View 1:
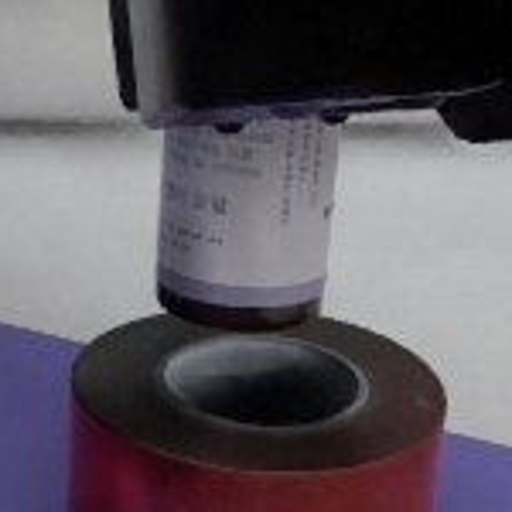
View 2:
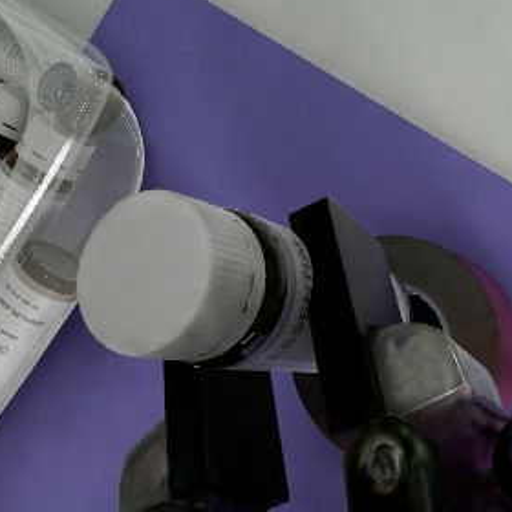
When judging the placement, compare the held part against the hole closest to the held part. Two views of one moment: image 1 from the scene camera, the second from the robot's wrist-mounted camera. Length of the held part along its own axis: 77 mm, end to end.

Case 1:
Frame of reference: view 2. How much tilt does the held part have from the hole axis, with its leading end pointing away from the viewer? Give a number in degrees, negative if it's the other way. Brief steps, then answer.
If it were straight, the held part would be seen about 23° from end-on
It's seen about 22° from end-on
Its back end leans 23 - 22 = 1° toward the viewer, so its leading end points away from the viewer
Answer: 1
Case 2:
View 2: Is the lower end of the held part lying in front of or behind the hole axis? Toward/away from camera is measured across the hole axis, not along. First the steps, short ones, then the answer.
View 2: leading end at (364, 318), hole at (389, 348)
View 1: leading end at (238, 306), hole at (264, 379)
Let g be the gap along the axis, d the offset away from view 2's camera, and s the offset downward in view 2
s ≈ -6.5 mm
In view 2 it looks 5.2 mm out along the axis: 0.36 g + 0.93 d + 0.05 s = 5.2
In view 1 it looks 9.8 mm out along the axis: 0.9 g - 0.11 d - 0.42 s = 9.8
Solving: g = 8.2 mm, d = 2.8 mm
Answer: behind
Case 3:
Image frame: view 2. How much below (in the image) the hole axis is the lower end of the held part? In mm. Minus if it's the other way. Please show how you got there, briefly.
Leading end at (364, 318), hole at (389, 348)
Gap along the axis ≈ 8.3 mm
Pushed straight in, it lands at (378, 319)
Its miss has a component of 29.4 px toward the top of the picture
Scale that way ≈ 4.51 px/mm
Offset = 29.4 / 4.51 = 6.5 mm
Answer: -6.5
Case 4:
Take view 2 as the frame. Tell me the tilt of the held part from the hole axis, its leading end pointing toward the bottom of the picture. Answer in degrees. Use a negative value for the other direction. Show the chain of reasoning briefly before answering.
Leading end at (364, 318)
50 mm back along its center line: (248, 292)
If it were straight, that would be at (241, 311)
The difference has a component of 18.6 px toward the top of the picture
At about 6.43 px/mm, that's 18.6 / 6.43 = 2.9 mm
Its back end leans asin(2.9 / 50) = 3° that way, so its leading end points toward the bottom of the picture
Answer: 3
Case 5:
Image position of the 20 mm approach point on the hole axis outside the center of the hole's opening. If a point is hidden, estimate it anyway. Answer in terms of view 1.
(275, 243)
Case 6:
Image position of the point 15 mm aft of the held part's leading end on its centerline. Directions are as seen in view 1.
(246, 202)
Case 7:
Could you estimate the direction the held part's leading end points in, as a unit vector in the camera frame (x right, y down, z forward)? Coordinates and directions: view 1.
[-0.09, 0.94, 0.34]
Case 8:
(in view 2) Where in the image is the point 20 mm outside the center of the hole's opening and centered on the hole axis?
(354, 350)
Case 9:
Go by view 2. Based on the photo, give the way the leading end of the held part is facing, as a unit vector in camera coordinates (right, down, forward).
[0.40, 0.27, 0.88]
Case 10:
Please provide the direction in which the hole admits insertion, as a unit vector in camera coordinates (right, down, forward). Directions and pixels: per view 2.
[0.42, 0.22, 0.88]
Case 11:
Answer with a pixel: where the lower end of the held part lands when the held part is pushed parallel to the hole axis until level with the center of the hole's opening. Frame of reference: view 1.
(234, 360)
